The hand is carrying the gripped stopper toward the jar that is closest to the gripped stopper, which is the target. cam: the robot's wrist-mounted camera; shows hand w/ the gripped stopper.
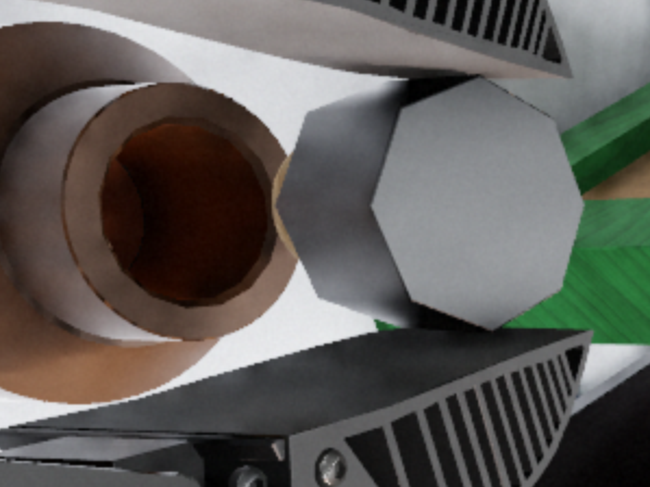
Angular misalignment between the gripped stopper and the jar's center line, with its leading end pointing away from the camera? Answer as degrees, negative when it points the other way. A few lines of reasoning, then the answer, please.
Leading end at (339, 206)
20 mm back along its center line: (438, 205)
If it were straight, that would be at (456, 203)
The difference has a component of 16.1 px closer to the camera
At about 5.85 px/mm, that's 16.1 / 5.85 = 2.8 mm
Its tail end leans asin(2.8 / 20) = 8° that way, so its leading end points farther from the camera
Answer: 8

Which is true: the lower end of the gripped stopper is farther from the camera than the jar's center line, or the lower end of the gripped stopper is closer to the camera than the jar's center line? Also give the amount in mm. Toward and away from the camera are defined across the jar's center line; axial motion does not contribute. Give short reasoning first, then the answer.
Leading end at (339, 206), jar at (194, 212)
Gap along the axis ≈ 14.2 mm
Pushed straight in, it lands at (262, 208)
Its miss has a component of 67.8 px farther from the camera
Scale that way ≈ 6.71 px/mm
Offset = 67.8 / 6.71 = 10.1 mm
Answer: Farther, 10.1 mm
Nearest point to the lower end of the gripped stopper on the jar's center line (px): (274, 210)
